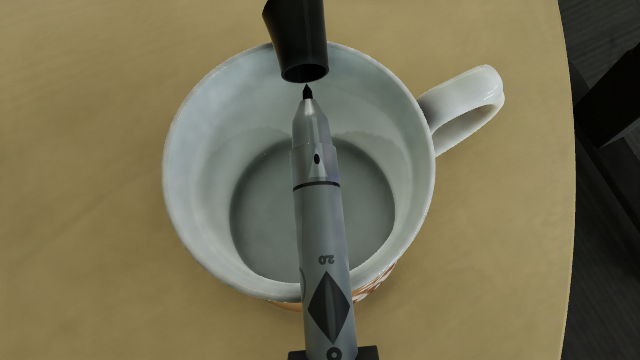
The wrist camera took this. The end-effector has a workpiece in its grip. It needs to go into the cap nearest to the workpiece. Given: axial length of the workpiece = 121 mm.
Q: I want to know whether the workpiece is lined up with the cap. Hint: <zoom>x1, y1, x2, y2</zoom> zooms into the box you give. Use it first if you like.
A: <zoom>240, 30, 360, 150</zoom>
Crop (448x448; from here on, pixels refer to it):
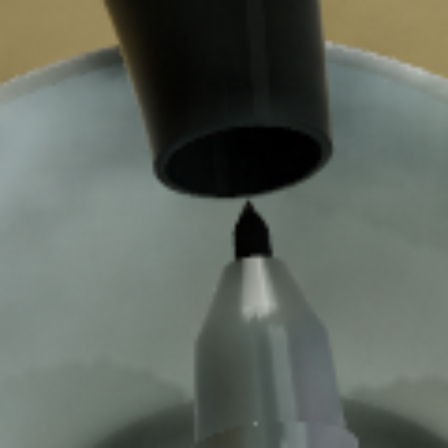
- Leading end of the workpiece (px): (247, 199)
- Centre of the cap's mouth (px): (244, 161)
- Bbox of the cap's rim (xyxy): [165, 125, 321, 194]
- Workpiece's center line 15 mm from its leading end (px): (262, 354)
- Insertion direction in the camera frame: [-0.11, -0.96, 0.26]
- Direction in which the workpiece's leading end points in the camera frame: [-0.09, -0.95, 0.28]
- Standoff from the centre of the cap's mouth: 2.9 mm
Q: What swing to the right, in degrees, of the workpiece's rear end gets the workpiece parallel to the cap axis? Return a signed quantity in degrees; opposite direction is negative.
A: 1
